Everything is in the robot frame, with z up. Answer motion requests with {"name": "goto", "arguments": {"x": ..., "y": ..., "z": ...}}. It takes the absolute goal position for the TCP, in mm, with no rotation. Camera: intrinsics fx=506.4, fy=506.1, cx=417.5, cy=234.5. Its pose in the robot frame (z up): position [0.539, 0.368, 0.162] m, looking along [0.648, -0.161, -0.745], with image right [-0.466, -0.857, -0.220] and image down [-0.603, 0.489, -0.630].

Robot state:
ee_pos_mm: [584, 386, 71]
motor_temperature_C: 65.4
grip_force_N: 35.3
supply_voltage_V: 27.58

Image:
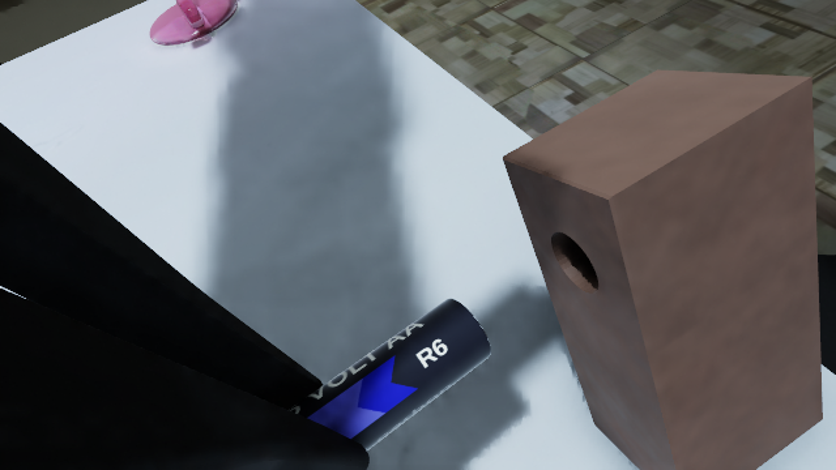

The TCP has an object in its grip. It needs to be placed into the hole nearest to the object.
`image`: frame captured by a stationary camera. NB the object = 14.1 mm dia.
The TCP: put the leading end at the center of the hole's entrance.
{"name": "goto", "arguments": {"x": 584, "y": 360, "z": 71}}
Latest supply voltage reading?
27.58 V
